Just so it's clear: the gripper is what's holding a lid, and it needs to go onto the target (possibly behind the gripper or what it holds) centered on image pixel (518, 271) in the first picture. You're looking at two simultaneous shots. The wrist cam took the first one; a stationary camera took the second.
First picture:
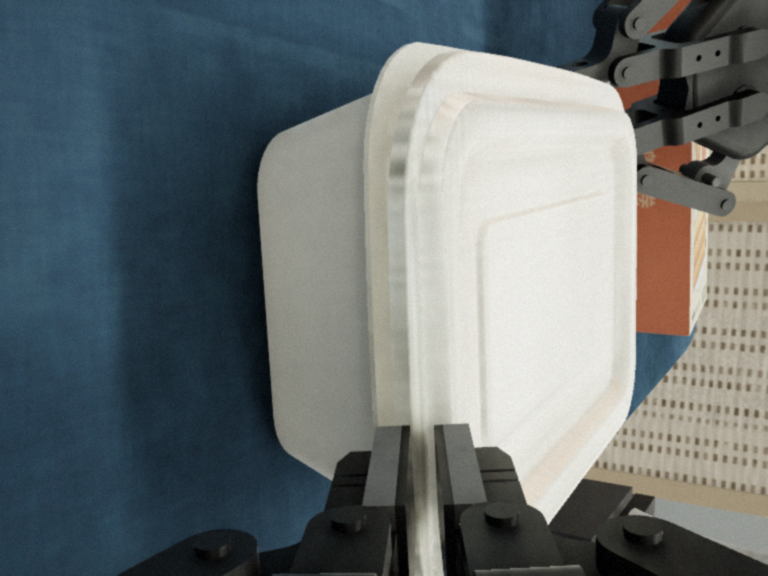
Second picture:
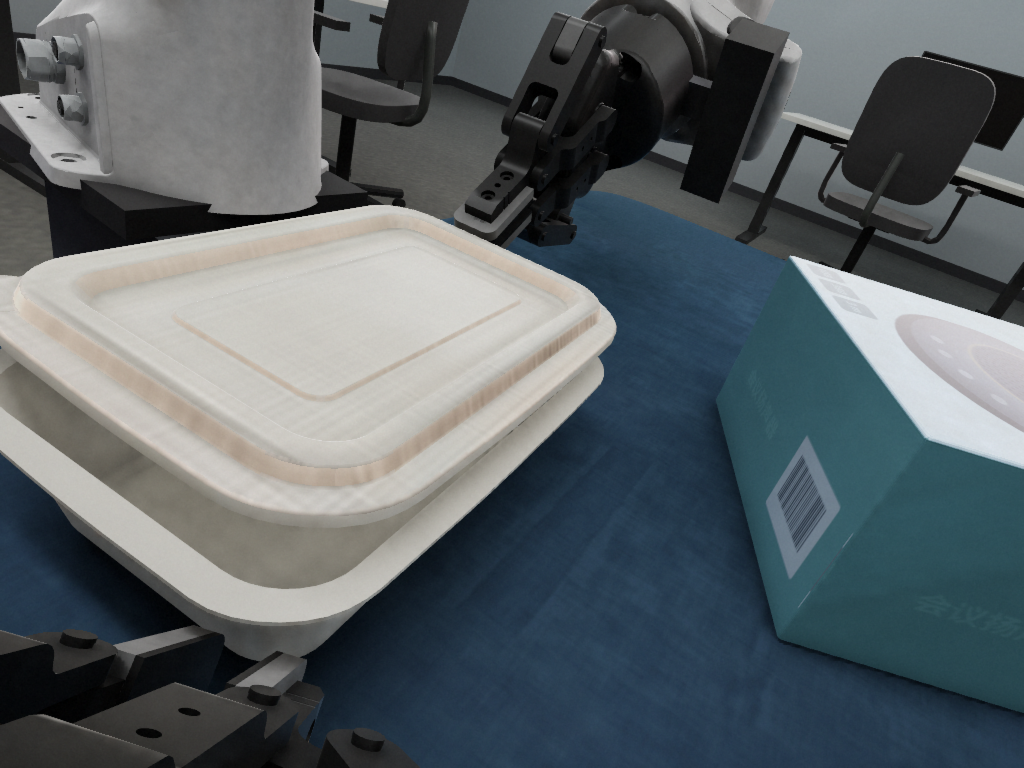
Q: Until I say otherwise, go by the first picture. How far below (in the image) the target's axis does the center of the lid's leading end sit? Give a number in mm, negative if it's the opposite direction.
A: 7.2
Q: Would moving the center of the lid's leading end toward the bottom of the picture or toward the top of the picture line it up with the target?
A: up
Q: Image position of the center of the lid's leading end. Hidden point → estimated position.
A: [545, 296]
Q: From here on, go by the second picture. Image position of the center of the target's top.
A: [359, 364]
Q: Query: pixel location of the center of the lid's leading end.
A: [376, 314]
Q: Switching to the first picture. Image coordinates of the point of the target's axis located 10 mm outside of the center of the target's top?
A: [549, 273]
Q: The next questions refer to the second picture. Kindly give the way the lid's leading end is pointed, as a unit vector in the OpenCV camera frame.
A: [-0.27, 0.83, 0.50]
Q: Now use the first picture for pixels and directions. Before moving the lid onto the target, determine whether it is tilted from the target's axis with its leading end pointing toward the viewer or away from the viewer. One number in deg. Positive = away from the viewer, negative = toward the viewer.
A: 0.7
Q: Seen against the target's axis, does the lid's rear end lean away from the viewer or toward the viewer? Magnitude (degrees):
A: toward, 0.7 deg
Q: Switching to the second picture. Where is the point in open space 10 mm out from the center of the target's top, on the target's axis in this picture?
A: [363, 338]
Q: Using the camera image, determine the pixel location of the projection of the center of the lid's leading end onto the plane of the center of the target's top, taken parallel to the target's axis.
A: [371, 347]
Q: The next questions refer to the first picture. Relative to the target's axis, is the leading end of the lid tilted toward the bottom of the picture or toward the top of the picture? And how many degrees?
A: down, 0.4 deg
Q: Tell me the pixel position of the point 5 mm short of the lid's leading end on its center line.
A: [562, 297]
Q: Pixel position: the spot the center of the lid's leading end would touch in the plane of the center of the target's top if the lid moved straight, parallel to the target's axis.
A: [504, 294]
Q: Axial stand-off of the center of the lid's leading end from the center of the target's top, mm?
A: 12.7 mm
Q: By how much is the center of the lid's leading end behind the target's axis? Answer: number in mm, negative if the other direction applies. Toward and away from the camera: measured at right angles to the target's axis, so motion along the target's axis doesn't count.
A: -11.0
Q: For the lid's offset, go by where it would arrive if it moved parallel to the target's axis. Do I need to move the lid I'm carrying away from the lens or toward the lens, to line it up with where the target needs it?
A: I need to move it away from the lens.
